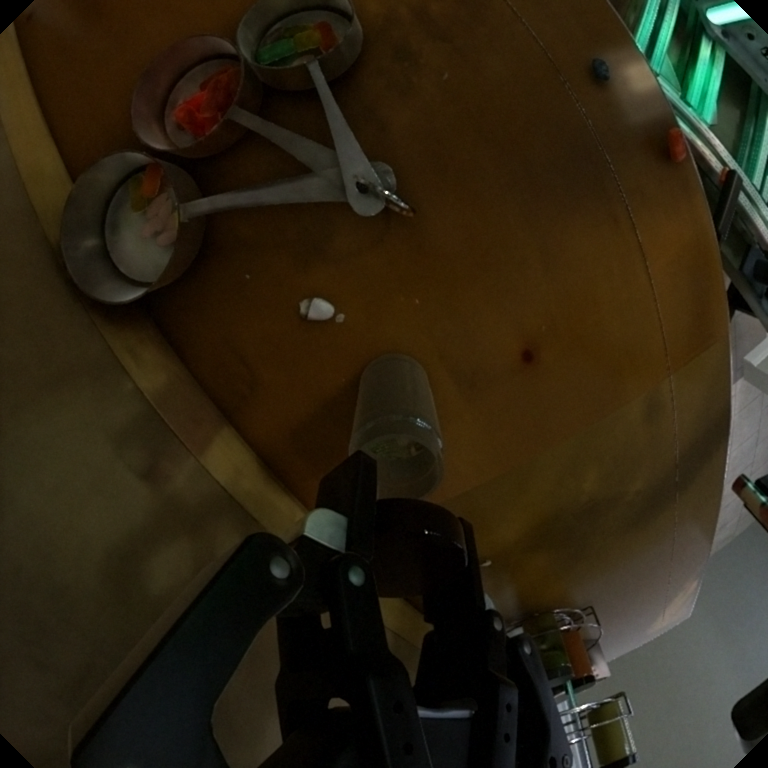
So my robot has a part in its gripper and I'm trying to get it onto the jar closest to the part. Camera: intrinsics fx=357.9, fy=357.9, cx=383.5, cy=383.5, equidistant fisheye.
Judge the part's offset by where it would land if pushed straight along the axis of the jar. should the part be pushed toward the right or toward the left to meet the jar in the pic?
toward the right
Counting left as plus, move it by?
-0.8 mm
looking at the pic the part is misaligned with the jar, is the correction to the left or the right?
to the right
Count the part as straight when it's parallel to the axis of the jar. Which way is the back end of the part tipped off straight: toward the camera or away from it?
The back end is tipped away from the camera.
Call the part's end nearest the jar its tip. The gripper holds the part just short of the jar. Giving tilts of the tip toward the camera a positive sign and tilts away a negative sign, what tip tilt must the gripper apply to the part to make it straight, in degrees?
-6.0°
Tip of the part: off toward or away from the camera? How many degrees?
Toward, 6.0°
